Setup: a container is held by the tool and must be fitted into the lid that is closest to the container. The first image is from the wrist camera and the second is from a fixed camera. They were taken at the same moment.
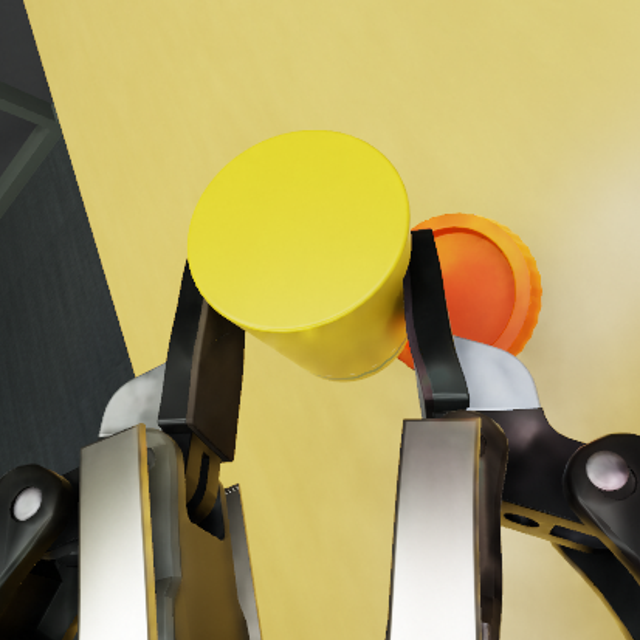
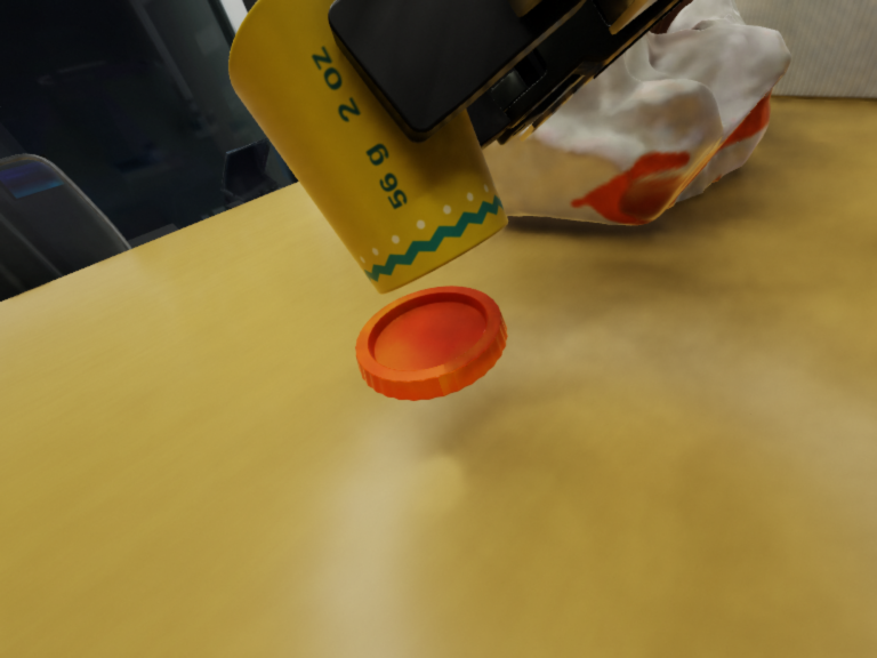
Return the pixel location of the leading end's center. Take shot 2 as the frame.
(442, 258)
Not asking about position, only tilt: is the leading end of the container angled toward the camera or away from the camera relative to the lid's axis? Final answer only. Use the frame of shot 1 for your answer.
Away
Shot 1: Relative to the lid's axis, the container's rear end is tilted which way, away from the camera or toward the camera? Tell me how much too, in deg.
Toward, 17°
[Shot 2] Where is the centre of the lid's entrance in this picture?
(426, 326)
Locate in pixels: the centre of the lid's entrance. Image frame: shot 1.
(445, 293)
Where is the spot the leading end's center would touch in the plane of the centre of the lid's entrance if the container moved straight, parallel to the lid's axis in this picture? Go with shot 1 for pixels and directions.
(398, 328)
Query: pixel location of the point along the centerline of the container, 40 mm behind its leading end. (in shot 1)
(306, 245)
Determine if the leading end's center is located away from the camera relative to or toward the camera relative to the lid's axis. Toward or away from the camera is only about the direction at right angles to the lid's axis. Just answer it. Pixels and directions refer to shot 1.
Away
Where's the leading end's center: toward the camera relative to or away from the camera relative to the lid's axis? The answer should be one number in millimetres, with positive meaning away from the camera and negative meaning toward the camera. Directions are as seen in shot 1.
11
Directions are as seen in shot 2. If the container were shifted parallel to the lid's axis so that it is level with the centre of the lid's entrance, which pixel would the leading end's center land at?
(464, 346)
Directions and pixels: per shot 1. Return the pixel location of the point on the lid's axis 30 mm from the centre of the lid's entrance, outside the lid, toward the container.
(395, 274)
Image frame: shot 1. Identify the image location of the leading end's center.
(346, 317)
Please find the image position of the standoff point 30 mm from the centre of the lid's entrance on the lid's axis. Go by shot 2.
(398, 239)
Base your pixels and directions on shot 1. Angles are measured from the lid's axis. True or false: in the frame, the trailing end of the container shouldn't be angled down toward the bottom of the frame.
False
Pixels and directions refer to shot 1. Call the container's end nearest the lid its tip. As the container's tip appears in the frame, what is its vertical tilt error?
Tip tilted down
